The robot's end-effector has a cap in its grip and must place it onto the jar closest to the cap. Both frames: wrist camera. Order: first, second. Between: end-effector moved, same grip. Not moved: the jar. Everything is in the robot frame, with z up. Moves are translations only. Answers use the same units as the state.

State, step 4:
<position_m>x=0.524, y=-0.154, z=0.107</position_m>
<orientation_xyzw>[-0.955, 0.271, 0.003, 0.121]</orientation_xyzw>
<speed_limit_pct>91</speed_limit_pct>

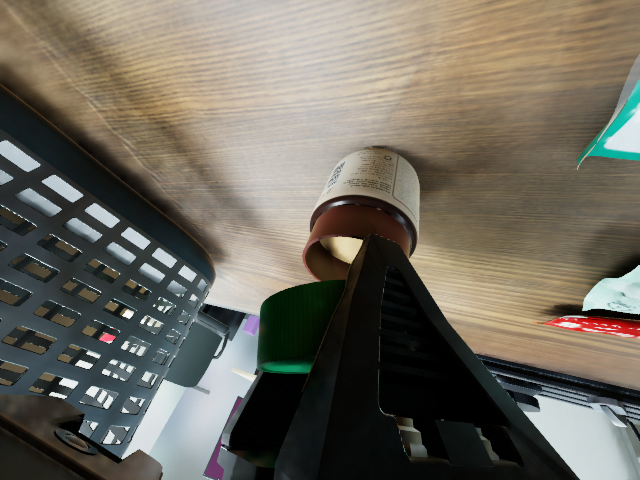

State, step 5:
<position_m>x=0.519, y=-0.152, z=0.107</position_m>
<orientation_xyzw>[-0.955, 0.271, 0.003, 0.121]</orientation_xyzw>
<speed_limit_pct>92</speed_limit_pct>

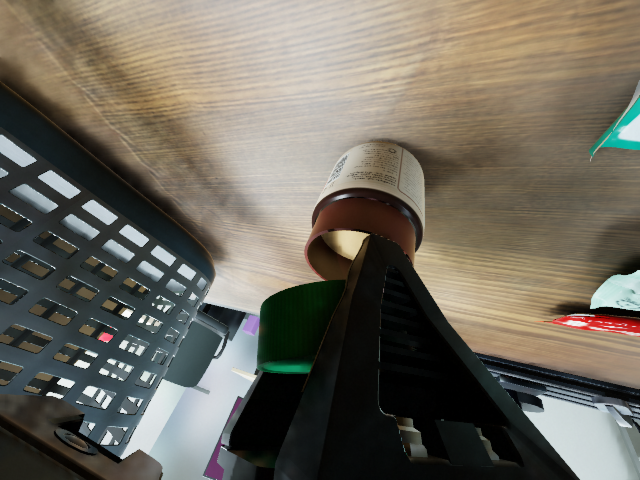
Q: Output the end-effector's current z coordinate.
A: 0.107 m
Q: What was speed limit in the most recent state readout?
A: 92%
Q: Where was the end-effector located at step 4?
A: x=0.524, y=-0.154, z=0.107
